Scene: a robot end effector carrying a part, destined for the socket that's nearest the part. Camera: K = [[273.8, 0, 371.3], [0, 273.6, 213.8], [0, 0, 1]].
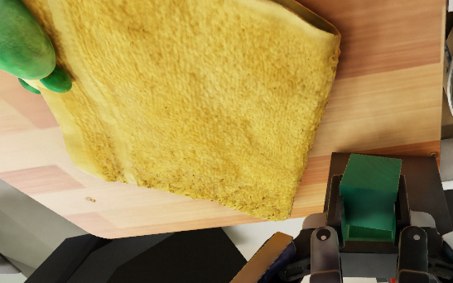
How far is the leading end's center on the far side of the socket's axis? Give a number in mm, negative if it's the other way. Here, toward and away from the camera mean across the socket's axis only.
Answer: -9.0

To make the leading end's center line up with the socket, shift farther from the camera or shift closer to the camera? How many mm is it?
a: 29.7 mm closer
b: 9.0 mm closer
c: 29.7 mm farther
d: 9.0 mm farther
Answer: d

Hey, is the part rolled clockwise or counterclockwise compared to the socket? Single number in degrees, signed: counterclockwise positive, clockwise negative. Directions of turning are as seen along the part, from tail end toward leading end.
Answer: -9

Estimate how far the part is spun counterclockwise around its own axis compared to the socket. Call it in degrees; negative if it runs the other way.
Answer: -9

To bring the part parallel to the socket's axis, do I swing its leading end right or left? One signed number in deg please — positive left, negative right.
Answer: 1

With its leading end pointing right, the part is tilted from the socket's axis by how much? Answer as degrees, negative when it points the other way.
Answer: 1

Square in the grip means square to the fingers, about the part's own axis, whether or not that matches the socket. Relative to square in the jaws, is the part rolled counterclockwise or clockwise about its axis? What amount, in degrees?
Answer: Clockwise, 10°

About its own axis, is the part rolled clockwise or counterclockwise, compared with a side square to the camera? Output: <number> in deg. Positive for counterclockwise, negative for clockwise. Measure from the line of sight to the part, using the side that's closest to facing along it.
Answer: -7
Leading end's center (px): [370, 210]
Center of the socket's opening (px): [371, 219]
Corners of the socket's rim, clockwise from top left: [349, 201], [393, 202], [395, 238], [347, 237]
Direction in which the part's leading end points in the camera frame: [-0.04, 0.69, 0.72]
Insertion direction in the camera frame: [-0.05, 0.64, 0.77]
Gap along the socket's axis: 19.7 mm
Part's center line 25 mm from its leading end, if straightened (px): [372, 179]
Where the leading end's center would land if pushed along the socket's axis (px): [369, 229]
